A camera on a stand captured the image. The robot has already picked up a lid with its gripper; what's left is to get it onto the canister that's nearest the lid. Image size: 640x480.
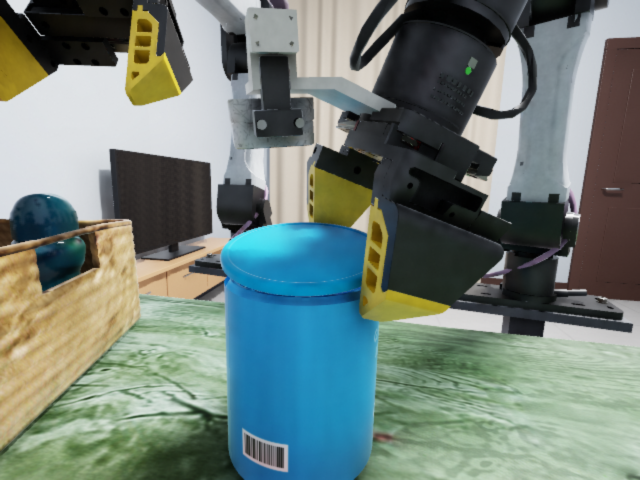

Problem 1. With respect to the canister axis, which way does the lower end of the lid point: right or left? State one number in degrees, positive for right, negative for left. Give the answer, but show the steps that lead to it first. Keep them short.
Lower end at x=305, y=254
10 mm back along its center line: x=304, y=239
If it were straight, that would be at x=305, y=238
The difference has a component of 0.3 px left
At about 1.63 px/mm, that's 0.3 / 1.63 = 0.2 mm
Its upper end leans asin(0.2 / 10) = 1° that way, so its lower end points right
=> 1

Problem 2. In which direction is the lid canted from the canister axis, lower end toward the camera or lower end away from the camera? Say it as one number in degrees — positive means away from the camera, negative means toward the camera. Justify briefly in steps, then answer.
If it were straight, the lid would be seen about 78° from end-on
It's seen about 66° from end-on
Its upper end leans 78 - 66 = 12° toward the camera, so its lower end points away from the camera
=> 12
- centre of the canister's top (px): x=304, y=272
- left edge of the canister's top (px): x=231, y=272
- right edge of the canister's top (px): x=375, y=273
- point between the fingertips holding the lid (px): x=340, y=276
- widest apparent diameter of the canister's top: 146 px
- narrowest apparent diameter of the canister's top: 40 px
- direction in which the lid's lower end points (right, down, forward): [-0.02, 0.93, 0.36]
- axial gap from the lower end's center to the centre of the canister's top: 11.6 mm
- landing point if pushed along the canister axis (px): x=304, y=272
